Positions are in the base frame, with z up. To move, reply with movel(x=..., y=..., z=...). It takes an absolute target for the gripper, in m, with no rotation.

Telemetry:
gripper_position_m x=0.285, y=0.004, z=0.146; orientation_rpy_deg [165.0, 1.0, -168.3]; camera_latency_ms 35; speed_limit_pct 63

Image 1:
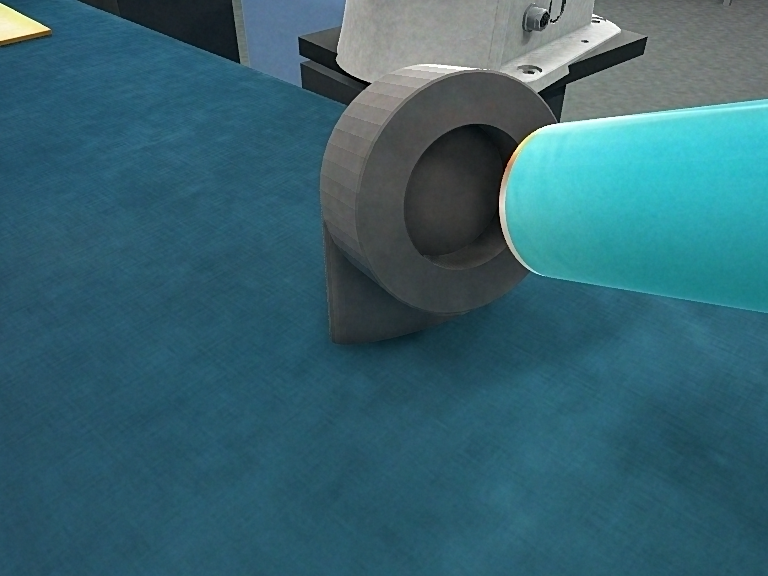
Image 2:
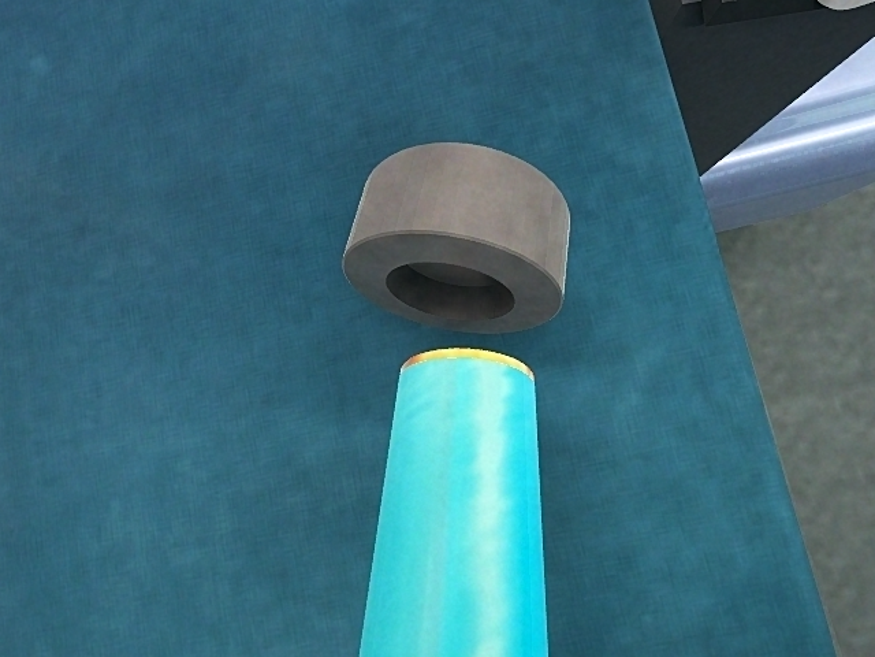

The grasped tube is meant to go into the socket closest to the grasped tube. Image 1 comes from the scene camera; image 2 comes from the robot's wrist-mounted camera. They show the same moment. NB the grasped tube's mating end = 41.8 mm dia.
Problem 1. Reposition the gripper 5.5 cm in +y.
movel(x=0.285, y=0.059, z=0.146)
